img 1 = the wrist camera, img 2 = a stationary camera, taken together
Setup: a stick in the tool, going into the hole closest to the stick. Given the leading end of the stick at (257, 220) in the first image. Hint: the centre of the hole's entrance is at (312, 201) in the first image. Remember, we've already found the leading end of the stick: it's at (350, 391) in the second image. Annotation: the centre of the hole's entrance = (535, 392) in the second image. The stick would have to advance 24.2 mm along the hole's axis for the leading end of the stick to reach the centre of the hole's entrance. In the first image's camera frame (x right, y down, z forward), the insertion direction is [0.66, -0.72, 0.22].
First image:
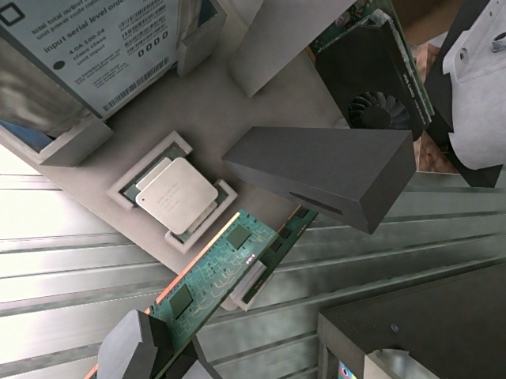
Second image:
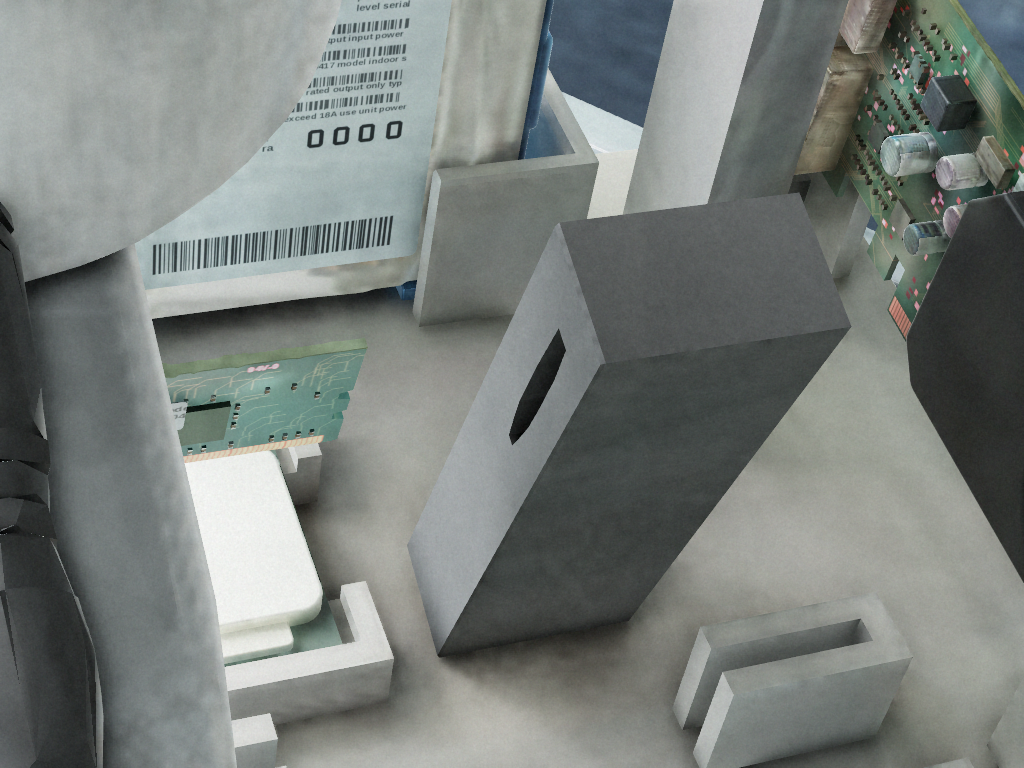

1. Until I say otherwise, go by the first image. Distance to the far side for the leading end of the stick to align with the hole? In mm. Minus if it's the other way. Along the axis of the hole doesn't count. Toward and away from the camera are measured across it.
-0.5
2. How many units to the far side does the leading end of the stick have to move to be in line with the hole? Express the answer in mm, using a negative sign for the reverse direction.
-0.5
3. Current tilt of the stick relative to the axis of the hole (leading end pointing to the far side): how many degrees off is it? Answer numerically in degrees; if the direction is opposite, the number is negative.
0
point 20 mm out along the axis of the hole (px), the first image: (287, 233)
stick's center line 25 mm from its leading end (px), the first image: (220, 261)
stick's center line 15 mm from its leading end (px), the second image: (252, 405)
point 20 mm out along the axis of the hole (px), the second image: (406, 412)
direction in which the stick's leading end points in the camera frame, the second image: [0.94, -0.14, 0.31]
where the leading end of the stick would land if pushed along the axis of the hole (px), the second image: (501, 369)
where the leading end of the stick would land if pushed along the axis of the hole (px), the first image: (289, 183)
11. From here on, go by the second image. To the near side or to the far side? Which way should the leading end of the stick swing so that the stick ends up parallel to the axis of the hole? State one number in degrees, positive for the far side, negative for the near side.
1
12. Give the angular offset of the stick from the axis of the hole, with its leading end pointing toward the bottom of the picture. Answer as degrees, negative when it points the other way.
0
